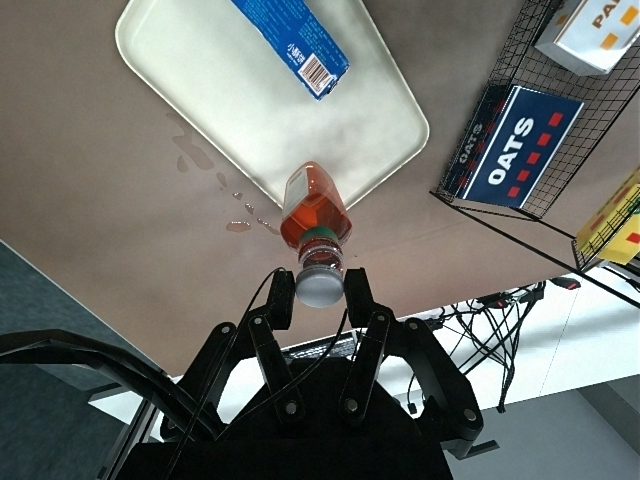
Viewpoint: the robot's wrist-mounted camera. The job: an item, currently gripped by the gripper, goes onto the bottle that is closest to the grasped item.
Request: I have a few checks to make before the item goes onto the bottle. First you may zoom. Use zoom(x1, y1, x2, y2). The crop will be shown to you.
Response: zoom(280, 230, 380, 330)
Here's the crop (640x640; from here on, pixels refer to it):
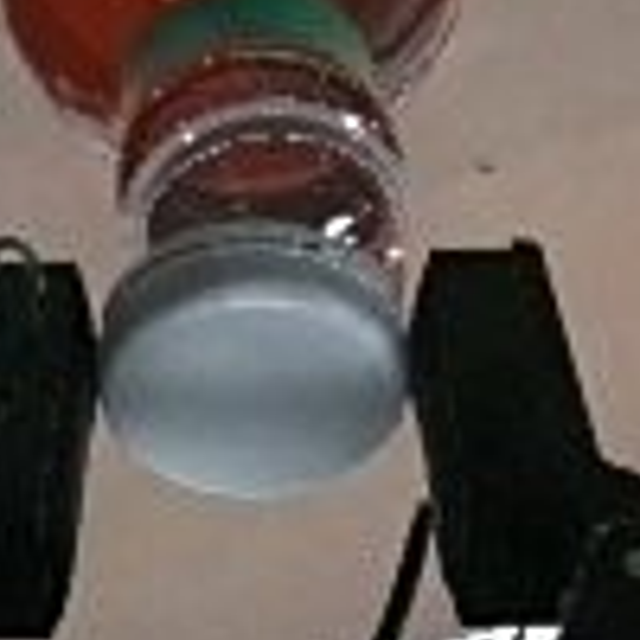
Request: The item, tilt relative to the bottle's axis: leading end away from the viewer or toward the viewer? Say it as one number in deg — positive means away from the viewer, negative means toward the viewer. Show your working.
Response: Leading end at [253, 334]
10 mm back along its center line: [254, 392]
If it were straight, that would be at [259, 388]
The difference has a component of 3.4 px away from the viewer
At about 5.85 px/mm, that's 3.4 / 5.85 = 0.6 mm
Its rear end leans asin(0.6 / 10) = 3° that way, so its leading end points toward the viewer
So: -3
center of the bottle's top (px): [275, 290]
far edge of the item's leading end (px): [267, 436]
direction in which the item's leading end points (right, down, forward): [-0.01, -0.58, 0.81]
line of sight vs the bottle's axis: 41°
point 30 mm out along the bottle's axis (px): [299, 457]
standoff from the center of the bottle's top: 6.0 mm
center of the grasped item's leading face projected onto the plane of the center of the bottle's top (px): [249, 304]
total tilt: 5°
